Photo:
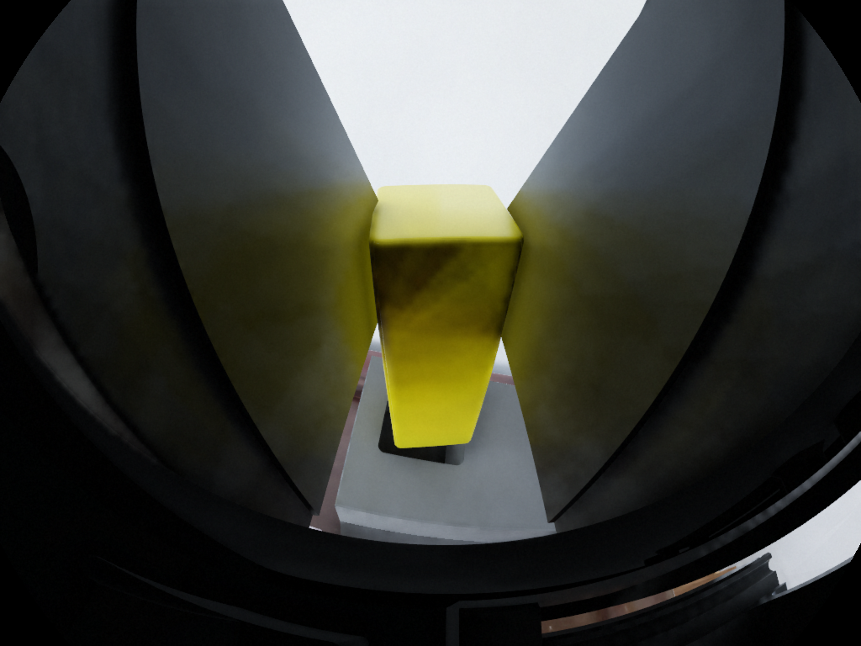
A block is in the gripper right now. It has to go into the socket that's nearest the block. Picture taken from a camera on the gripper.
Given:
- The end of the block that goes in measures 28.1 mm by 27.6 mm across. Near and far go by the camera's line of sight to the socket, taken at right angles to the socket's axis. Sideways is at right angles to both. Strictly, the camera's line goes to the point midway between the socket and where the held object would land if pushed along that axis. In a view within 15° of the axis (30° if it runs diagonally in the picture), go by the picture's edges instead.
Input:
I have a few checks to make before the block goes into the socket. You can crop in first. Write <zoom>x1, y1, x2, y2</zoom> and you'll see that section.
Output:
<zoom>270, 120, 650, 500</zoom>
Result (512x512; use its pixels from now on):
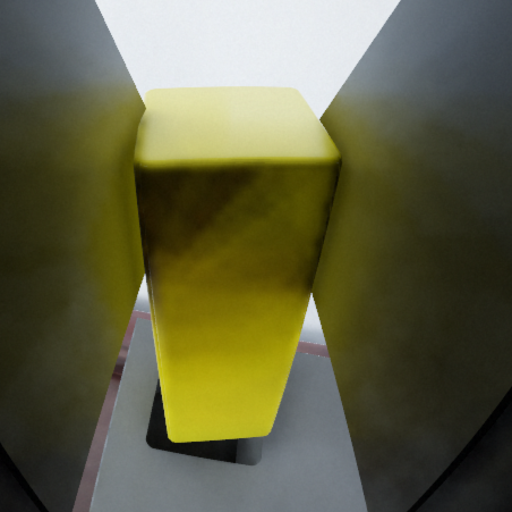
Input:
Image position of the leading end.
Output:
x=215, y=396
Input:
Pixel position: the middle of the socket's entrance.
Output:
x=210, y=404
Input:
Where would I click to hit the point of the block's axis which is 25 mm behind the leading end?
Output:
x=219, y=342
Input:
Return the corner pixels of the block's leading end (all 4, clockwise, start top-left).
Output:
x=165, y=358, x=257, y=352, x=272, y=436, x=168, y=444
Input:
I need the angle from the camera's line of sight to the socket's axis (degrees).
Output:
27
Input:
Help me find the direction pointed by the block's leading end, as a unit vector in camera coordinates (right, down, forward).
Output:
[-0.03, 0.71, 0.70]
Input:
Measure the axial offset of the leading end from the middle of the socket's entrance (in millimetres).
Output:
6
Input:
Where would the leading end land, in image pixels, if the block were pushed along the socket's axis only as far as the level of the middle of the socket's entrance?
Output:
x=211, y=404
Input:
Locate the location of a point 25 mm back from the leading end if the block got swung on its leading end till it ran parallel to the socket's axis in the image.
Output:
x=238, y=350
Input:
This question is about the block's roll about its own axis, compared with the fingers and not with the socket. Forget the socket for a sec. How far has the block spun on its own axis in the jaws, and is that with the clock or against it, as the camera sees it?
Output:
7 degrees against the clock
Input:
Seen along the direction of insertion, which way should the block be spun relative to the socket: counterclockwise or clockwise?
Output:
It should be spun clockwise.
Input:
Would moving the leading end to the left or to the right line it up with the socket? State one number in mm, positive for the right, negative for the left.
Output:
0
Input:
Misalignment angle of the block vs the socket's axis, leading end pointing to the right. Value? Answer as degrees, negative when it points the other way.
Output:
11
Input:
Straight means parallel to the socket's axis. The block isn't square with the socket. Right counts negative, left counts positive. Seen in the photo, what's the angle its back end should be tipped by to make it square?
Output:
-11°
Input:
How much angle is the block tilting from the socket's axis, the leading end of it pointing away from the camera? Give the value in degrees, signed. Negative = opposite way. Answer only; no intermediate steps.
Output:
0
